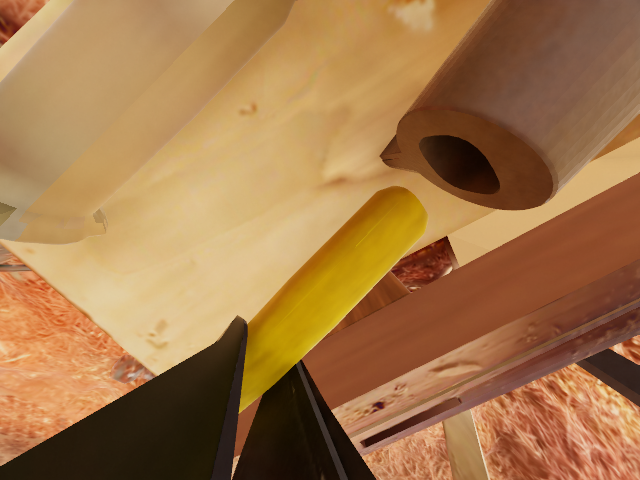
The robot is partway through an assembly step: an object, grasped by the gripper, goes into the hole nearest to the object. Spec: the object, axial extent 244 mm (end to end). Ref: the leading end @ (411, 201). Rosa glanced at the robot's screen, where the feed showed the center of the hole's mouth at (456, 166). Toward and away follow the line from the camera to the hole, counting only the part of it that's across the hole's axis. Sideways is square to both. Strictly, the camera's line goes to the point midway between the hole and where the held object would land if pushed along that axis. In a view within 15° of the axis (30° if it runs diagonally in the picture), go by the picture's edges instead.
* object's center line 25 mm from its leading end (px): (363, 250)
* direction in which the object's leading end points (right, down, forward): [0.69, -0.72, -0.08]
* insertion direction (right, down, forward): [0.60, -0.78, -0.20]
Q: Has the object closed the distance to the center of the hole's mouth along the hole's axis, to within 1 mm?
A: no
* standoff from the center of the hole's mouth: 12.9 mm
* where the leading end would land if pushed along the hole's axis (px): (436, 171)
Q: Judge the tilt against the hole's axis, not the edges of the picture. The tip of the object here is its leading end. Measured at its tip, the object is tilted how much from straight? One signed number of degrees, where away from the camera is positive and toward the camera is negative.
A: +8.4°
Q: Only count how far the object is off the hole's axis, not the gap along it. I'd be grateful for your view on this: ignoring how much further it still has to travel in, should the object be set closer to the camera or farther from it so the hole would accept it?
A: closer
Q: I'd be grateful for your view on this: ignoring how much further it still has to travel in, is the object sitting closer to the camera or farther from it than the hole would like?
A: farther
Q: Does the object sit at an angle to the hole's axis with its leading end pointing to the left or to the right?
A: right
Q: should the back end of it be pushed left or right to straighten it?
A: right
